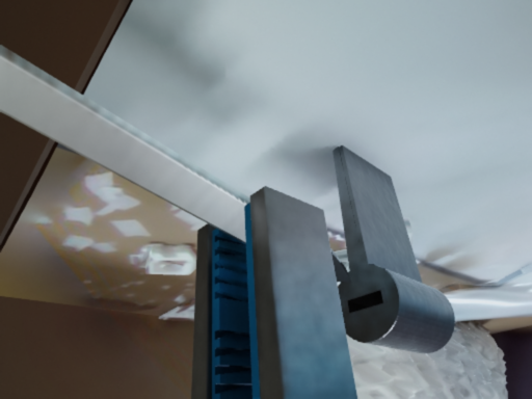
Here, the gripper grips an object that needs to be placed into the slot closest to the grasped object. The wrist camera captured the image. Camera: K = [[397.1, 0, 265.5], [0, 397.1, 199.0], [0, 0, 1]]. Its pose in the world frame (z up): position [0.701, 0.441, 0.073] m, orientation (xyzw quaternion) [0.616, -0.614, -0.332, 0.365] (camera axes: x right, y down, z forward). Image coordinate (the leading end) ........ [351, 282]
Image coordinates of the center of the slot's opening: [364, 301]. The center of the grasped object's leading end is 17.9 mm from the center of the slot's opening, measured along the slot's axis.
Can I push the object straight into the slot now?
Not yet. Tilt the object's back end 9° down in the image and 7° towards the camera, pivoting on its leading end. Roll it 17° clockwise, as seen from its back end. Move the object 5.0 mm down in the image and 6.0 mm away from the camera. Then guide it straight in.

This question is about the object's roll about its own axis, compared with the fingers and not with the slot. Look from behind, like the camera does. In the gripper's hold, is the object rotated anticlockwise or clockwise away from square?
It's rotated anticlockwise by 18 degrees.

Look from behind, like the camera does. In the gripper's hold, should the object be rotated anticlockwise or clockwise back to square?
It should be rotated clockwise by 18 degrees.

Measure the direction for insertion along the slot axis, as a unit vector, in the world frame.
[-0.66, -0.75, 0.00]

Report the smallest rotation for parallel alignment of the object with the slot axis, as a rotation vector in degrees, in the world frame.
[8, -7, -2]
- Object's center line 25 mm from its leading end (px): [298, 252]
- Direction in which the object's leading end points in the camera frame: [0.75, 0.47, 0.47]
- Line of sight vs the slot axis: 35°
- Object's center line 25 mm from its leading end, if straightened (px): [300, 265]
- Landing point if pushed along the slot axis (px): [381, 292]
